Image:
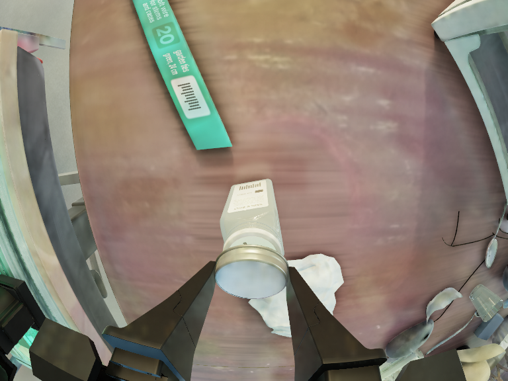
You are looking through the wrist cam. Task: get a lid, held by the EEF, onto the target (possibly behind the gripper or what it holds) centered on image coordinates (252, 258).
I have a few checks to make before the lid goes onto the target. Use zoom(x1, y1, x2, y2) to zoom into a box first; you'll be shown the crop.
zoom(180, 210, 290, 320)
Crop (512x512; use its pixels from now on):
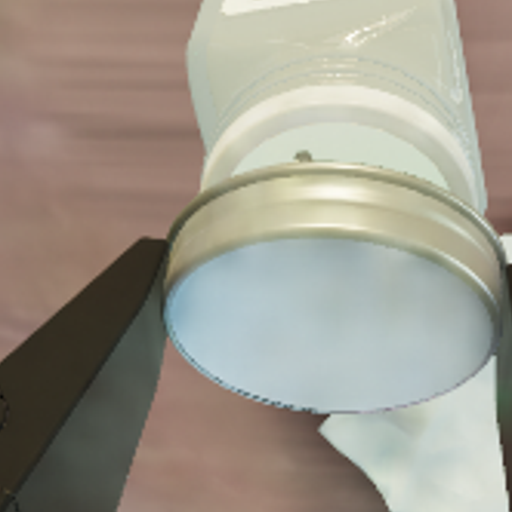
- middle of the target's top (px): (336, 226)
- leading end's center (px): (335, 268)
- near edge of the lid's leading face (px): (338, 155)
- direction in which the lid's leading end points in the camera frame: [0.05, -0.58, 0.81]
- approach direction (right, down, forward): [0.01, -0.32, 0.95]
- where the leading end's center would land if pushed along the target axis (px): (337, 226)

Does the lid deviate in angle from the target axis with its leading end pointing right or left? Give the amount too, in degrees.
2° right

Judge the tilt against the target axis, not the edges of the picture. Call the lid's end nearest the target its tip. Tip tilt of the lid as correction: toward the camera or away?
As correction, the tip should be tilted 17° away from the camera.

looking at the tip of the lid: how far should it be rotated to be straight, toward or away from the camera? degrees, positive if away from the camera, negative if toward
+17°
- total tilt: 17°
